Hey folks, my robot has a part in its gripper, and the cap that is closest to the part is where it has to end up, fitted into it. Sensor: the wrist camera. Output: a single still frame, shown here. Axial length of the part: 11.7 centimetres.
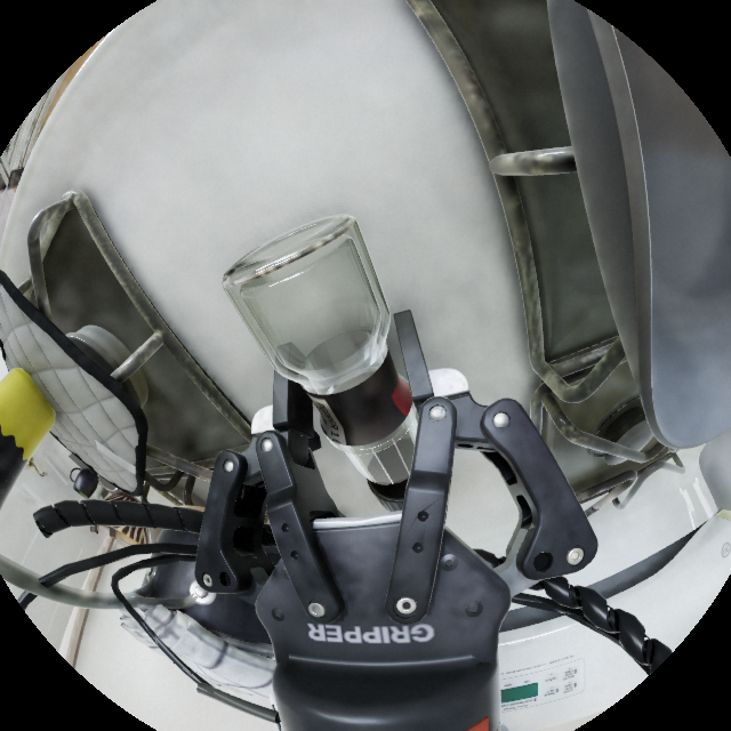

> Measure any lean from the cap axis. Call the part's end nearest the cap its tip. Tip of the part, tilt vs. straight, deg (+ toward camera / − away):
-3°

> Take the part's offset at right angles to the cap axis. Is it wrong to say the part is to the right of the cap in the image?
Yes

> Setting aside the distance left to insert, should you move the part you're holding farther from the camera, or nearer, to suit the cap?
Nearer

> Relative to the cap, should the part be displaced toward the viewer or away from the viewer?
Toward the viewer

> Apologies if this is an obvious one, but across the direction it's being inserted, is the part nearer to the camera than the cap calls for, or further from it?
further
